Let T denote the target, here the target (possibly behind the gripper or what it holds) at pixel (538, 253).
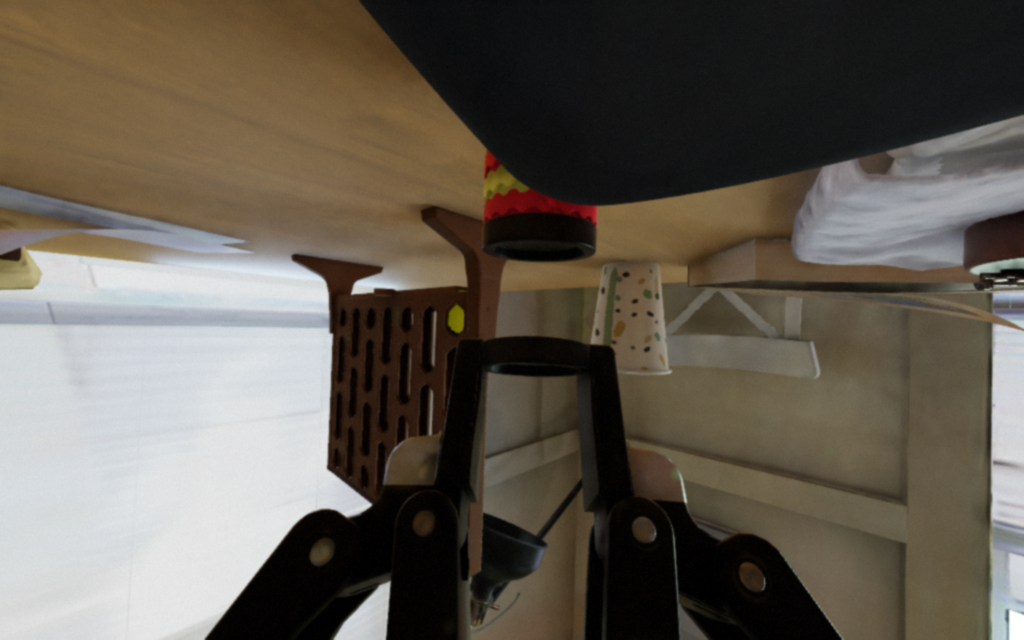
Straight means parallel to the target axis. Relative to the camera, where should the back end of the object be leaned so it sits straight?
Away from the camera
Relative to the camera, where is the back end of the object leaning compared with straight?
Toward the camera
